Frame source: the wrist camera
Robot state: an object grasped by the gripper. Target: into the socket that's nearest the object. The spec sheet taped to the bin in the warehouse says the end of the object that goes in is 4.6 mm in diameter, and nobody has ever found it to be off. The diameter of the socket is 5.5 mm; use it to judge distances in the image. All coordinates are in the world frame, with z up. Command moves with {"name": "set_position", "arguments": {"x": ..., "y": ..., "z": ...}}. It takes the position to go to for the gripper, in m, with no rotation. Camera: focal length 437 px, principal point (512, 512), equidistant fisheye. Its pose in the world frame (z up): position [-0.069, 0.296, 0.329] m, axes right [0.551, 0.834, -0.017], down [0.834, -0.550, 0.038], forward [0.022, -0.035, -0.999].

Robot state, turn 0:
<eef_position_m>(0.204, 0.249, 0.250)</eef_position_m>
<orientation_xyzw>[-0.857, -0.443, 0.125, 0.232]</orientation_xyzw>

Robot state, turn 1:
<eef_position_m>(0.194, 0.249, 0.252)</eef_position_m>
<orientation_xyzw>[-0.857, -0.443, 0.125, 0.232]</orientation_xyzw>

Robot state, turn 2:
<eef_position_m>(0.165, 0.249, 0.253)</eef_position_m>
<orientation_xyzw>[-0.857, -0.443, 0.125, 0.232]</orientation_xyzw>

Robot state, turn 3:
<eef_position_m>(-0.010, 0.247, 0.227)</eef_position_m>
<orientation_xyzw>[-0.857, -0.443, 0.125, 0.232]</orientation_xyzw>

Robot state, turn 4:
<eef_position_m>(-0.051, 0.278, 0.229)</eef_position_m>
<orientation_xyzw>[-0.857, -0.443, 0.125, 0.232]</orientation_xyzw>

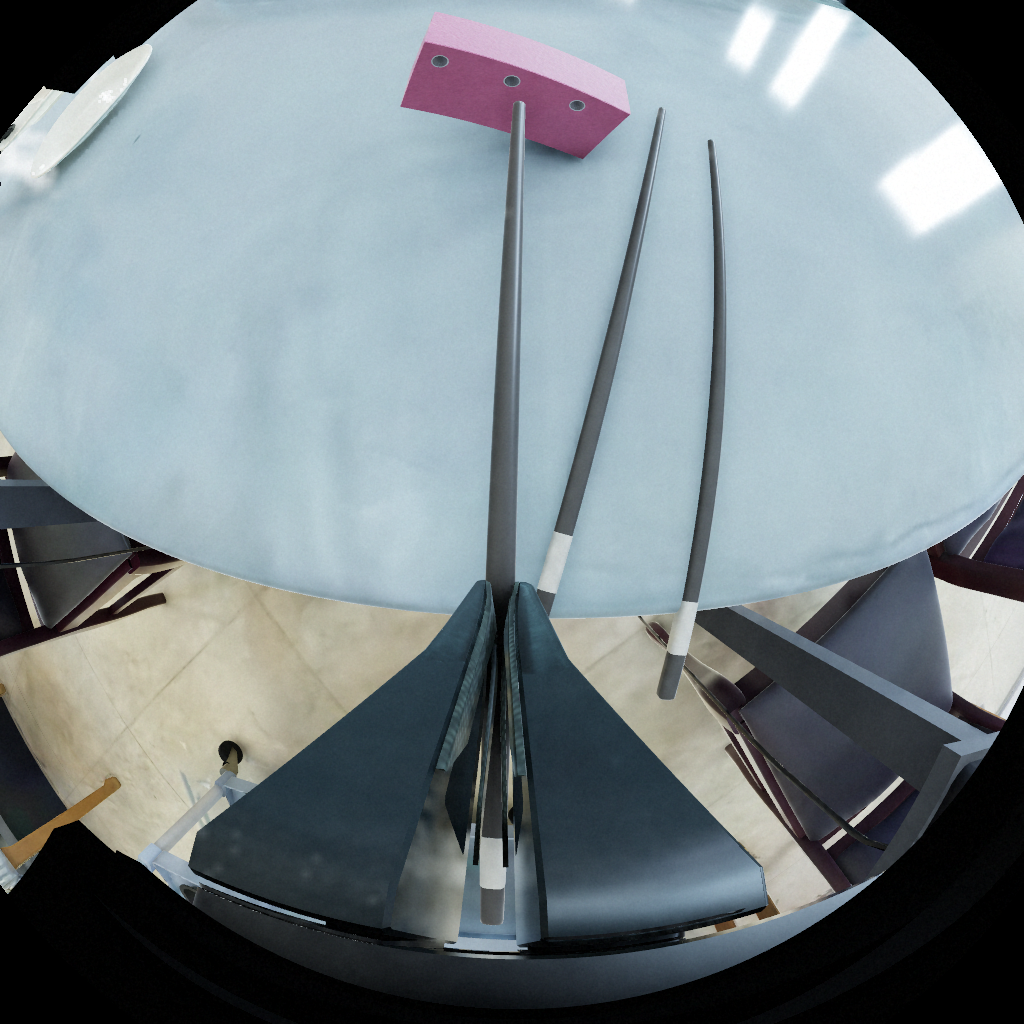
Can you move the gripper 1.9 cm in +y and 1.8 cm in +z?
{"name": "set_position", "arguments": {"x": -0.051, "y": 0.297, "z": 0.247}}
